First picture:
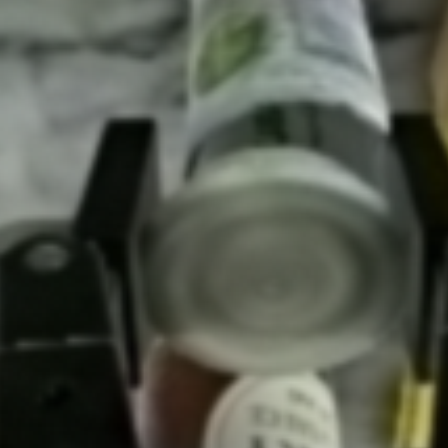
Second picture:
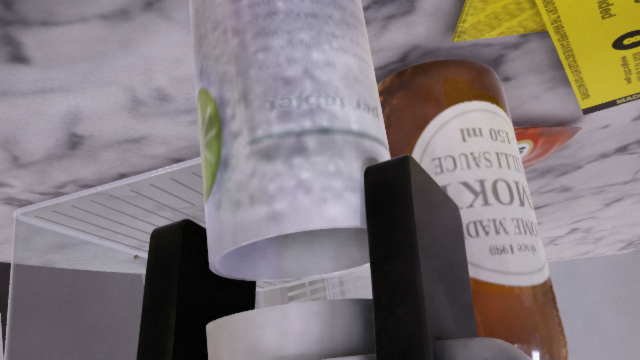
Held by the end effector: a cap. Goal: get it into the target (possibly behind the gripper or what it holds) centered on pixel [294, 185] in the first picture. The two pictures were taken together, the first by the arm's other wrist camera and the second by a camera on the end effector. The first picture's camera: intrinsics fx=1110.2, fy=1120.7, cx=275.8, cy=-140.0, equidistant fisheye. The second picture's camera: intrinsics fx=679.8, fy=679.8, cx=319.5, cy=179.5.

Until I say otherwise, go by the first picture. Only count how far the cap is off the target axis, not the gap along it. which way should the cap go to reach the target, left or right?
right
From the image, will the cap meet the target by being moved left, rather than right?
No
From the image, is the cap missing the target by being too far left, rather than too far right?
Yes
